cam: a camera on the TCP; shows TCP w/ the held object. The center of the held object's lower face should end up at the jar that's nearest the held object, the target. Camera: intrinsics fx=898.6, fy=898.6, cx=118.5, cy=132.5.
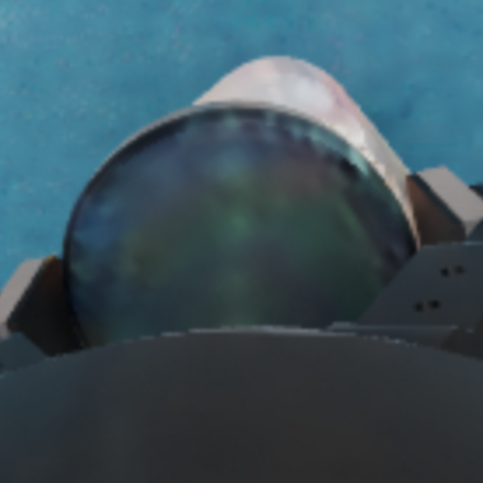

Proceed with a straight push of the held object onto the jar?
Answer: Not yet. Swing the held object's rear end 8.4 deg toward the top of the picture, pivoting on its leading end. Move the held object 7 mm to the right and 1 mm toward the top of the picture. Then guide it straight on.
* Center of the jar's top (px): [268, 246]
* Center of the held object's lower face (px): [238, 266]
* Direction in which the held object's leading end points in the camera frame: [0.12, -0.19, 0.97]

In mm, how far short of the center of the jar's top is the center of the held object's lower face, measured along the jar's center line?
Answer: Can't tell exactly when looking along the axis: about 9 to 30 mm. A look from the side would help.
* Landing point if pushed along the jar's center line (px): [238, 248]
